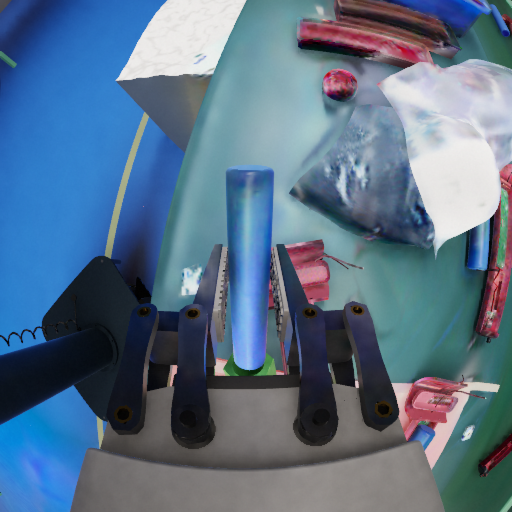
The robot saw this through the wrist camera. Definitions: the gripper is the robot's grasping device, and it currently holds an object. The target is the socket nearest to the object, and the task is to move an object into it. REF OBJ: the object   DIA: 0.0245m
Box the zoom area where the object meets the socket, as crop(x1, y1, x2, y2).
crop(190, 280, 330, 420)
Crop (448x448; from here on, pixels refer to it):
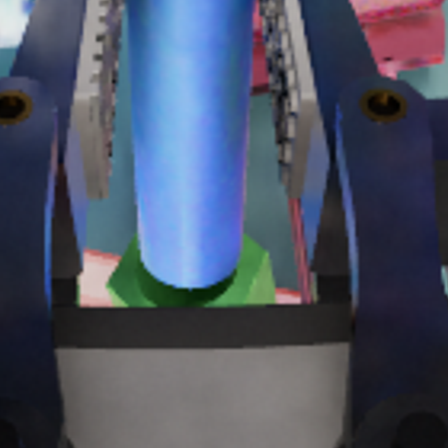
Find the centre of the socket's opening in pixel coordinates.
[186, 268]
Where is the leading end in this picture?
[191, 253]
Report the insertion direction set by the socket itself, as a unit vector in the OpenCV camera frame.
[0.15, 0.87, 0.46]
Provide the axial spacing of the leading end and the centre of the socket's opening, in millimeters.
2.7 mm
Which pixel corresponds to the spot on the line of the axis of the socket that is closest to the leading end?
[184, 261]
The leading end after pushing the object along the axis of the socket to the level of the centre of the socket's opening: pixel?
[192, 260]
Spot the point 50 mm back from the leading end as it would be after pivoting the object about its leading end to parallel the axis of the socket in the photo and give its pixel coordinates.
[150, 103]
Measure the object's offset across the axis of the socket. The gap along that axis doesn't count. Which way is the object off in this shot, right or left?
It's off to the right.
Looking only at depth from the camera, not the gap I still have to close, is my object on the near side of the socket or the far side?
It's on the far side.
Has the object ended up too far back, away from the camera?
Yes
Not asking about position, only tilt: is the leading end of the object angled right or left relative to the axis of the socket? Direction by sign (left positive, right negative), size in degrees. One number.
9
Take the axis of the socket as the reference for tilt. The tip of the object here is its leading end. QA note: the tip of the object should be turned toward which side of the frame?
Right
